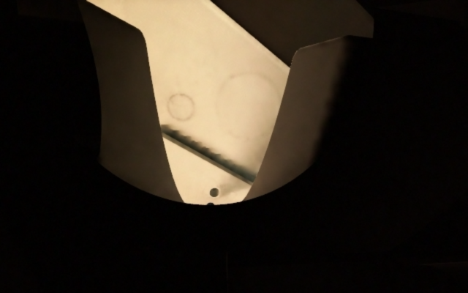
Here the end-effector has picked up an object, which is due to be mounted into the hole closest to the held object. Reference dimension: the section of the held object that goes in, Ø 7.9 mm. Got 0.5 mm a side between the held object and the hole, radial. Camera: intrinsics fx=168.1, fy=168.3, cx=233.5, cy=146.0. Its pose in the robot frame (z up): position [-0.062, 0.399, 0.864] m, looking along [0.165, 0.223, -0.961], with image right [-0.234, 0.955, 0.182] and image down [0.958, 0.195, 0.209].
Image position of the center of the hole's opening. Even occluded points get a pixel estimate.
(214, 192)

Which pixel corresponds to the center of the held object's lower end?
(210, 207)

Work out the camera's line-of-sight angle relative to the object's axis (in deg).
19.1°

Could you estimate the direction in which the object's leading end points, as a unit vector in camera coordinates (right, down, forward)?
[-0.16, 0.01, 0.99]

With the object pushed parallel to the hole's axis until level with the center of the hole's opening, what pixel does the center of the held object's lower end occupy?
(209, 197)

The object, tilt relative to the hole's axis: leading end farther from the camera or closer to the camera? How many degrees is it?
Unclear from this view: somewhere between 30.0° closer and 27.0° farther. I'd look again from closer, or from another side.

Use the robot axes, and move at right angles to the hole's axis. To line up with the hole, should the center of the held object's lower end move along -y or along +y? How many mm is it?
+y, 3.7 mm

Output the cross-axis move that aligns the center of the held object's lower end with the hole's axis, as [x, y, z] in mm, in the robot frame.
[-5.2, 3.7, 0.0]

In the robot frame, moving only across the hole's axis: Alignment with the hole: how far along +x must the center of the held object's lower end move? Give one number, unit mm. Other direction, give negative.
-5.2

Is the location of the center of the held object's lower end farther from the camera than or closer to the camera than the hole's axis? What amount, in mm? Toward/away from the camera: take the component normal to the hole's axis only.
farther, 3.7 mm

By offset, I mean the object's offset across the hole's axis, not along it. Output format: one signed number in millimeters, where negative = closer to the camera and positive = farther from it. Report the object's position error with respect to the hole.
3.7
